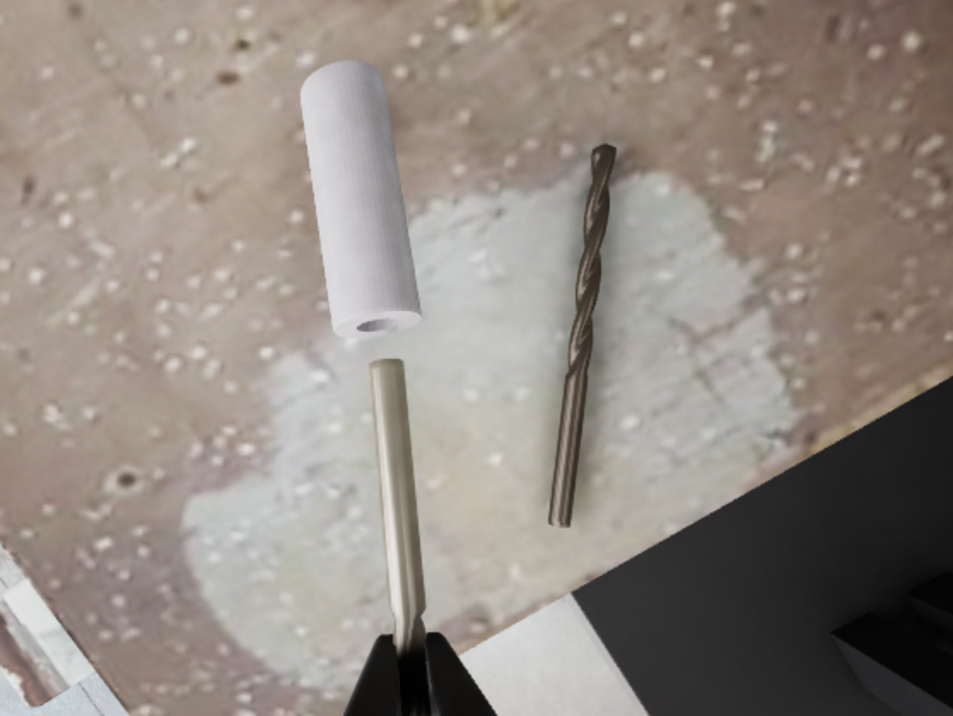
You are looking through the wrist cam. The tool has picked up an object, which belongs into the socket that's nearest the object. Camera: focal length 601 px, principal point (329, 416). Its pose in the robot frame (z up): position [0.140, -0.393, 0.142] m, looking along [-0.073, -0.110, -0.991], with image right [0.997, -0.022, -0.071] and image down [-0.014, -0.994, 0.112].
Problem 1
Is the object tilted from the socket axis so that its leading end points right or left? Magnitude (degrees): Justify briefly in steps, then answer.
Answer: Leading end at (386, 363)
50 mm back along its center line: (412, 662)
If it were straight, that would be at (430, 657)
The difference has a component of 18.4 px left
At about 6.16 px/mm, that's 18.4 / 6.16 = 3.0 mm
Its back end leans asin(3.0 / 50) = 3° that way, so its leading end points right
=> 3° right
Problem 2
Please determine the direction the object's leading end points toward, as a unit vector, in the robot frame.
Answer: [-0.07, 0.96, -0.27]
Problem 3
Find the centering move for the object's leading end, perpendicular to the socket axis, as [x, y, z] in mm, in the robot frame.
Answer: [-0.7, 0.9, 4.1]
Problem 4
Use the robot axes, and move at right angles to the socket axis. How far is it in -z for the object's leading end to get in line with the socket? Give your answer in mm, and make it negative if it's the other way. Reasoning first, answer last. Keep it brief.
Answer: Move right ≈ -0.5 mm, along [0.99, 0.14, 0.02]
Move away from the camera ≈ -4.2 mm, along [0.05, -0.22, -0.97]
z: -0.5 × 0.02 + -4.2 × -0.97 = 4.1 mm
=> -4.1
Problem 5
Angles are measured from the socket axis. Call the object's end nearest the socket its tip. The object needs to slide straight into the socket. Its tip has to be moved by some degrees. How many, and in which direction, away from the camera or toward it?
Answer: 2 degrees, toward the camera.
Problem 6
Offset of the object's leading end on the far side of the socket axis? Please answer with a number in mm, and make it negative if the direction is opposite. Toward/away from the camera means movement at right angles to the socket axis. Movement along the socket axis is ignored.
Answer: 4.2
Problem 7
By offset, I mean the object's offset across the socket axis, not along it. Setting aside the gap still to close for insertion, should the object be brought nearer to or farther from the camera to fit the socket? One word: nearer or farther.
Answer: nearer
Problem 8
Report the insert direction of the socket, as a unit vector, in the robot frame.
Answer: [-0.13, 0.96, -0.23]
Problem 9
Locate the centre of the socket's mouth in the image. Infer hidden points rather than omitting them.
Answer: (377, 325)
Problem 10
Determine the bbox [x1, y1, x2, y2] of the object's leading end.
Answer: [368, 358, 403, 367]
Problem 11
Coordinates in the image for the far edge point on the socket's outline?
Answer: (378, 330)
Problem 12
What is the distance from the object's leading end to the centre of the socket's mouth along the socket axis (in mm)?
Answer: 5.8
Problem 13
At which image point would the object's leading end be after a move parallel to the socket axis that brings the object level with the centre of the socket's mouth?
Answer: (381, 331)
